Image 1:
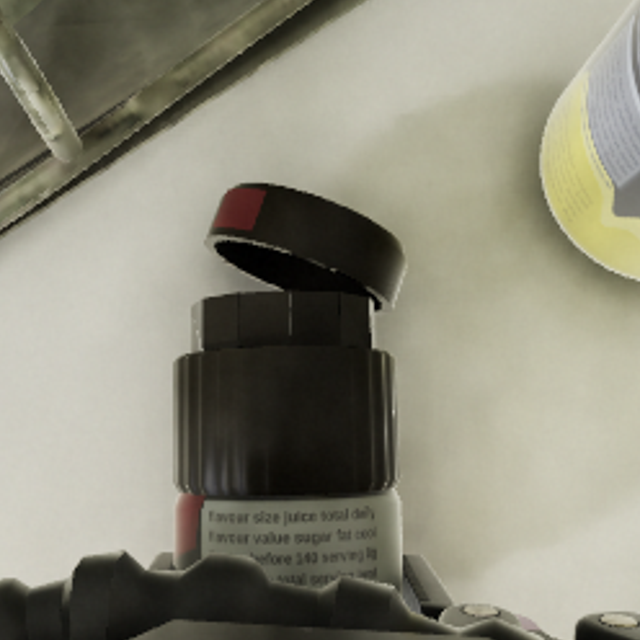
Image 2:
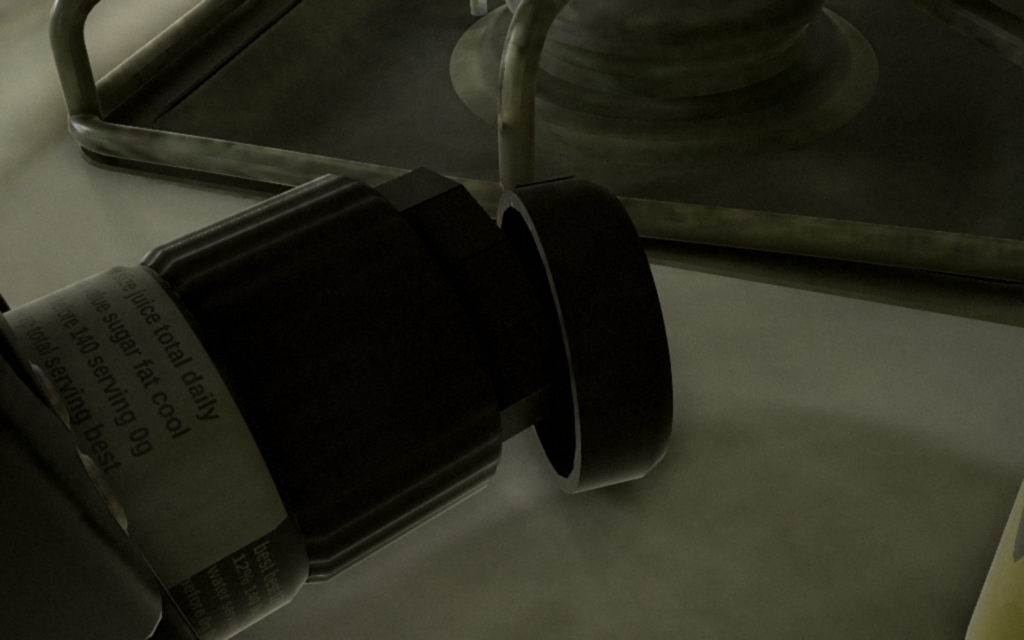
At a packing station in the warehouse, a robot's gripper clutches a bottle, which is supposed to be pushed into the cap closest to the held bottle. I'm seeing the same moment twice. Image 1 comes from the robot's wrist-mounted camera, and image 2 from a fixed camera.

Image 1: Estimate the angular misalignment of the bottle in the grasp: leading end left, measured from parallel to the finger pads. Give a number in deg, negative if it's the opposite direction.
2.8
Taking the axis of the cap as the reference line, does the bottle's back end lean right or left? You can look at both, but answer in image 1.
right
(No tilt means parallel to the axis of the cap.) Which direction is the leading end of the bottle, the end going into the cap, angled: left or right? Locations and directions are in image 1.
left
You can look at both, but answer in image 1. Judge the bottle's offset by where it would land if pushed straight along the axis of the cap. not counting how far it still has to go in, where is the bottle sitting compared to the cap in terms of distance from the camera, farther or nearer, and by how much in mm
nearer, 9 mm
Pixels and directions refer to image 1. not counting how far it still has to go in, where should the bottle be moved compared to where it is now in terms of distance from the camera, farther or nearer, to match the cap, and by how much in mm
farther, 9 mm
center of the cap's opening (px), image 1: [297, 277]
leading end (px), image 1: [283, 304]
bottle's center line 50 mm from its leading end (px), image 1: [288, 569]
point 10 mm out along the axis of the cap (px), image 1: [280, 322]
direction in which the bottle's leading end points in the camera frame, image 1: [-0.02, -0.99, 0.15]
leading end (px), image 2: [472, 298]
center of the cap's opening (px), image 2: [534, 342]
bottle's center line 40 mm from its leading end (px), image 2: [180, 446]
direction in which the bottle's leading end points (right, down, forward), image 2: [0.81, -0.43, 0.41]
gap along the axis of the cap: 8 mm
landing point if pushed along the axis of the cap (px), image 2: [531, 286]
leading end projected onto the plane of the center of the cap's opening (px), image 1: [297, 267]
